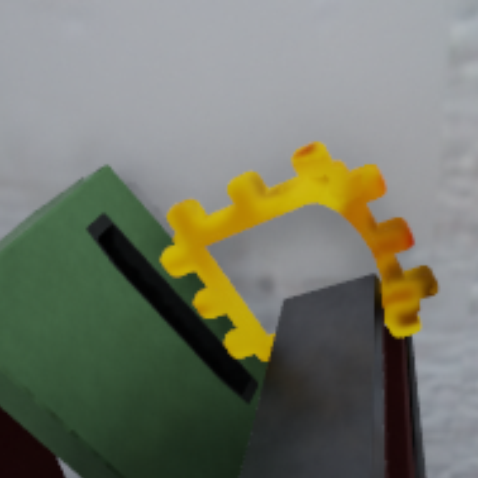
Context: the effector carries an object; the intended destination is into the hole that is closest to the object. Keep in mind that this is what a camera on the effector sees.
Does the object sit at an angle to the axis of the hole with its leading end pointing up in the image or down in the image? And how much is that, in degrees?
down, 5°
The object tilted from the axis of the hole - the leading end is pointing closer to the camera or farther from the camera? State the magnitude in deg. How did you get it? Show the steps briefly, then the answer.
If it were straight, the object would be seen about 39° from end-on
It's seen about 57° from end-on
Its back end leans 57 - 39 = 18° farther from the camera, so its leading end points closer to the camera
=> closer, 18°
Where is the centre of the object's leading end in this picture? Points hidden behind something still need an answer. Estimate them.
(199,308)
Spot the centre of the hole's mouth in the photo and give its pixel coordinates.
(178,314)
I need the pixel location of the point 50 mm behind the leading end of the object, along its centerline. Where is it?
(392,235)
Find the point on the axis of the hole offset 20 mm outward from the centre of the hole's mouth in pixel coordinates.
(232,300)
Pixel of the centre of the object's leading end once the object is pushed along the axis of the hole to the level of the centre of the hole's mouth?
(177,314)
